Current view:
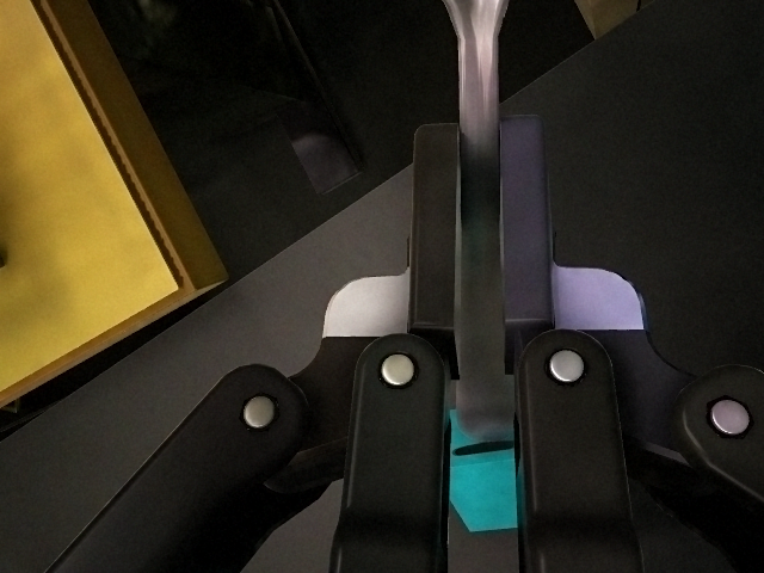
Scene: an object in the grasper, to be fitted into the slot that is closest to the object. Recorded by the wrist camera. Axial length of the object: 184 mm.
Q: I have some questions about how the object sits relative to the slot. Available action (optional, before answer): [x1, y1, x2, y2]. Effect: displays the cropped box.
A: [360, 310, 570, 520]
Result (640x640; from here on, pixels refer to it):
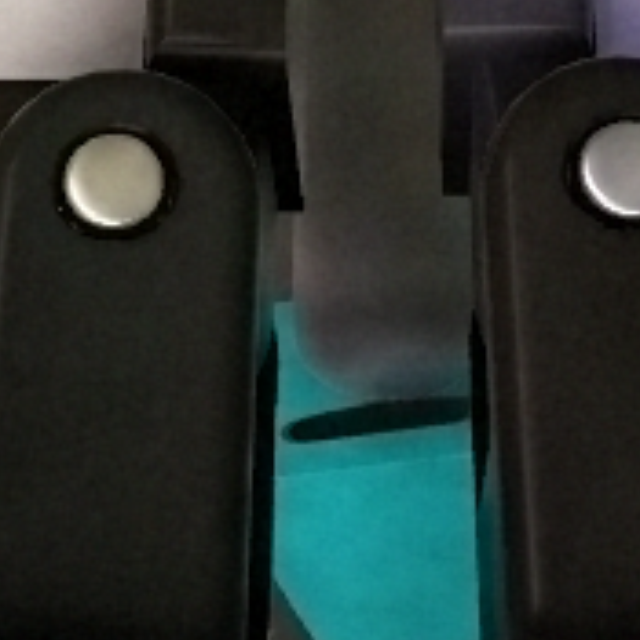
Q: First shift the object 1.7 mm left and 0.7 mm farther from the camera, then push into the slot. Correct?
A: No. Tilt the object's tail end 12.3° left and 9.8° farther from the camera, pivoting on its leading end. Then make that move, and guide it straight in.
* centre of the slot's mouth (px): (379, 417)
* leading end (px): (388, 393)
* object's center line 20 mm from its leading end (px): (381, 262)
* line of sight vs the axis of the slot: 37.4°
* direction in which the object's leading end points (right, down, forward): [0.13, 0.67, 0.73]
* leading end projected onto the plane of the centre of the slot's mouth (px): (399, 414)
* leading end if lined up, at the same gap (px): (367, 396)
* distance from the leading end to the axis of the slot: 1.9 mm
